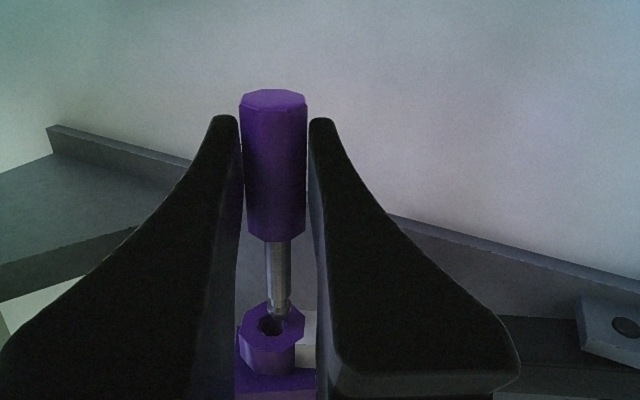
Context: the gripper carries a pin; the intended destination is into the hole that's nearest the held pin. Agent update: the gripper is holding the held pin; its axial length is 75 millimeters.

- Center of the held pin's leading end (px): (279, 316)
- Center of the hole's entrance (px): (273, 325)
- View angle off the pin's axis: 42°
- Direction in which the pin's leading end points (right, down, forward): [-0.03, 0.85, 0.53]
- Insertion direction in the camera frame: [-0.04, 0.87, 0.49]
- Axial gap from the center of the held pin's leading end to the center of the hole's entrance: 3.5 mm
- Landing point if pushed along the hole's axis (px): (279, 324)

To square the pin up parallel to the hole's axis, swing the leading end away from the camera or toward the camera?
Toward

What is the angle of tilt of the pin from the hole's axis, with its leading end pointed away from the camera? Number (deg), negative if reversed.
2

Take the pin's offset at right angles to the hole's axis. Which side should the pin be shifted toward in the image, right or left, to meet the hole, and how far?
Left, 2.2 mm
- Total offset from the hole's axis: 2.2 mm
